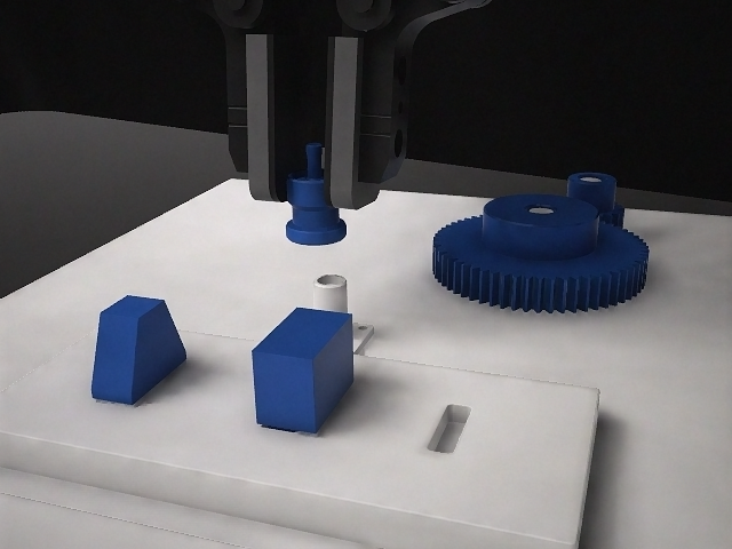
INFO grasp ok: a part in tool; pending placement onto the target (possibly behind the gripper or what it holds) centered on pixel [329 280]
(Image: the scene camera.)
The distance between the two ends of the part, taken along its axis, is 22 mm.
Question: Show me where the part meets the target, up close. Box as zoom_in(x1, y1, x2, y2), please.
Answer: zoom_in(230, 150, 430, 350)
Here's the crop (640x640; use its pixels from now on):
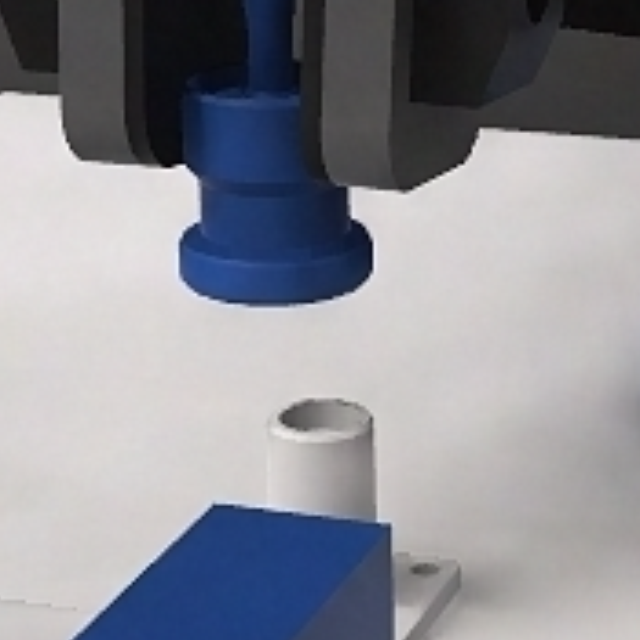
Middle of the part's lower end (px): [276, 277]
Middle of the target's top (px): [319, 416]
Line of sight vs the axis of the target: 69°
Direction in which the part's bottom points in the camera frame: [0.00, 0.94, 0.35]
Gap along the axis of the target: 10.9 mm
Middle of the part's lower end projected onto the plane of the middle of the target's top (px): [281, 411]
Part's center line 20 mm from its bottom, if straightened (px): [266, 15]

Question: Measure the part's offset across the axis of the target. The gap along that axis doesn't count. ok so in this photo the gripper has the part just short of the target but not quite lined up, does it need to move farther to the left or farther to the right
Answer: farther to the right

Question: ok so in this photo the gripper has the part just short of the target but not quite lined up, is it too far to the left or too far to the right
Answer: too far to the left

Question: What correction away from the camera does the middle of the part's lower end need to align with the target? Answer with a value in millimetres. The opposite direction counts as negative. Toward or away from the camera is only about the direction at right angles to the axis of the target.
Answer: -1.3
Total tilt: 1°
